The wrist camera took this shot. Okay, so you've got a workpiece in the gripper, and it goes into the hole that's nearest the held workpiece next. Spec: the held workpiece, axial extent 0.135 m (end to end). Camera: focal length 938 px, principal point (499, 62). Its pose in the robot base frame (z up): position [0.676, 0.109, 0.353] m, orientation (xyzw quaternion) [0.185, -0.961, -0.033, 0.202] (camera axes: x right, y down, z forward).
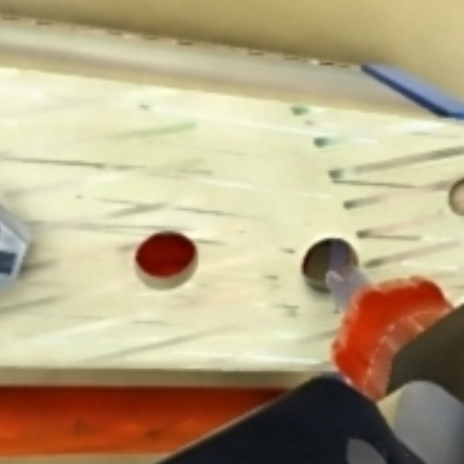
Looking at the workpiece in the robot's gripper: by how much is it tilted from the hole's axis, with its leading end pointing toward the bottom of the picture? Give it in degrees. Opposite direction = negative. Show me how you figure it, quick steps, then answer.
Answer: Leading end at (336, 276)
50 mm back along its center line: (389, 331)
If it were straight, that would be at (392, 364)
The difference has a component of 31.9 px toward the top of the picture
At about 4.81 px/mm, that's 31.9 / 4.81 = 6.6 mm
Its back end leans asin(6.6 / 50) = 8° that way, so its leading end points toward the bottom of the picture
Answer: 8

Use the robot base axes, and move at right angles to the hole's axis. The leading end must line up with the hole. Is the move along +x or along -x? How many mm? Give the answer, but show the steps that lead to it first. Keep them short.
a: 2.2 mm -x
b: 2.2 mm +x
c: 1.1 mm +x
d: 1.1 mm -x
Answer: Move right ≈ 1.3 mm, along [-0.92, -0.40, 0.00]
Move toward the bottom of the picture ≈ 2.5 mm, along [-0.40, 0.92, 0.00]
x: 1.3 × -0.92 + 2.5 × -0.4 = -2.2 mm
Answer: a

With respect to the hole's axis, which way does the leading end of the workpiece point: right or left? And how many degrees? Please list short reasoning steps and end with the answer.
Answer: Leading end at (336, 276)
50 mm back along its center line: (389, 331)
If it were straight, that would be at (392, 364)
The difference has a component of 1.1 px left
At about 5.01 px/mm, that's 1.1 / 5.01 = 0.2 mm
Its back end leans asin(0.2 / 50) = 0° that way
Answer: 0°

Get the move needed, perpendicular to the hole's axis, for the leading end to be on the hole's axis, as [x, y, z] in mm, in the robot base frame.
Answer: [-2.2, 1.7, 0.0]

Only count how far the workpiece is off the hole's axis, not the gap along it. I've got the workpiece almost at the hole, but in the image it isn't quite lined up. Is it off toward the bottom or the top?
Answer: top

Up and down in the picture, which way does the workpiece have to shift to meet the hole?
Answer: Down

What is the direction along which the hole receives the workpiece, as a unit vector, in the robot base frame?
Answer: [0.00, 0.00, -1.00]

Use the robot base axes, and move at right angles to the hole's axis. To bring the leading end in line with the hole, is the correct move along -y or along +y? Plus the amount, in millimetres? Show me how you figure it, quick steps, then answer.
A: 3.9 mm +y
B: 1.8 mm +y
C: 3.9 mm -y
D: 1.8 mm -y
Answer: Move right ≈ 1.3 mm, along [-0.92, -0.40, 0.00]
Move toward the bottom of the picture ≈ 2.5 mm, along [-0.40, 0.92, 0.00]
y: 1.3 × -0.4 + 2.5 × 0.92 = 1.8 mm
Answer: B

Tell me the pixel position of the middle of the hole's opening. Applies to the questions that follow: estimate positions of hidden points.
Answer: (330, 265)

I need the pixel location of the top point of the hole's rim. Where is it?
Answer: (329, 238)

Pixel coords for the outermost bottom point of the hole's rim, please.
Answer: (330, 292)

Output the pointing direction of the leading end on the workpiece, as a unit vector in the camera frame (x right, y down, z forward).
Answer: [-0.37, -0.01, 0.93]

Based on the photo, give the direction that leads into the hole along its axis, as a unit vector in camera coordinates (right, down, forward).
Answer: [-0.38, -0.14, 0.92]

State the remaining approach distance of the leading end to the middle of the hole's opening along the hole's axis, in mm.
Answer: 14.4 mm

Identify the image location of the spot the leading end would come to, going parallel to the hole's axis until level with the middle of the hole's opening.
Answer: (324, 257)
